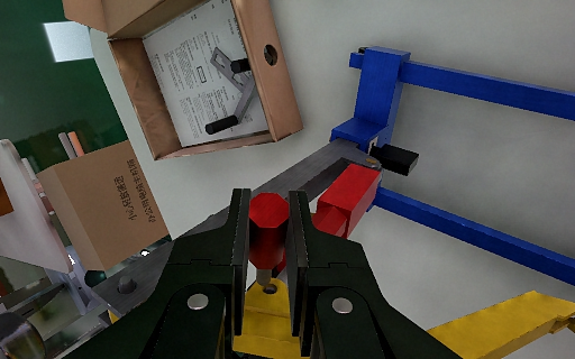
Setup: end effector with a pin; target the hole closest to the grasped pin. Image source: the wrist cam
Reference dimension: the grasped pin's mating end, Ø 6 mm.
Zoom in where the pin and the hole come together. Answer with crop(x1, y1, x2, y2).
crop(200, 180, 350, 330)
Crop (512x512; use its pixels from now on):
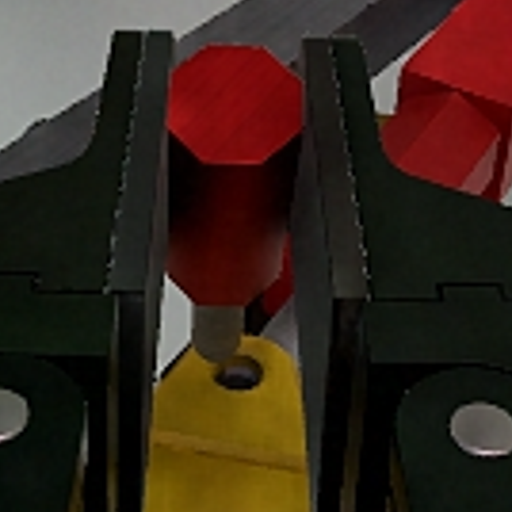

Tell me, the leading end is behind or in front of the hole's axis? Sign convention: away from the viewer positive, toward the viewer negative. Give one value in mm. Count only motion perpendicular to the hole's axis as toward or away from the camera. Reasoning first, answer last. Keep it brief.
Leading end at (215, 345), hole at (239, 369)
Gap along the axis ≈ 11.3 mm
Pushed straight in, it lands at (211, 411)
Its miss has a component of 44.2 px toward the viewer
Scale that way ≈ 5.93 px/mm
Offset = 44.2 / 5.93 = 7.5 mm
Answer: -7.5

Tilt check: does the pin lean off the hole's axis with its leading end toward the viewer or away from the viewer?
Away

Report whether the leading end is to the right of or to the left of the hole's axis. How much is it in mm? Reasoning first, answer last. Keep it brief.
Leading end at (215, 345), hole at (239, 369)
Gap along the axis ≈ 11.3 mm
Pushed straight in, it lands at (211, 411)
Its miss has a component of 24.6 px to the left
Scale that way ≈ 7.84 px/mm
Offset = 24.6 / 7.84 = 3.1 mm
Answer: 3.1 mm left
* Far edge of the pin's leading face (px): (217, 323)
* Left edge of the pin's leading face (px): (193, 343)
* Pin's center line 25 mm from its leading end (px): (222, 257)
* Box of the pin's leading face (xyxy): [193, 324, 238, 366]
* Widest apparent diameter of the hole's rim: 50 px
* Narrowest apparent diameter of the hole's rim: 37 px
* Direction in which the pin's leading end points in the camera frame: [-0.08, 0.59, 0.80]
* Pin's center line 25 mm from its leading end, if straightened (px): (227, 178)
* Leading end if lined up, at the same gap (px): (244, 304)
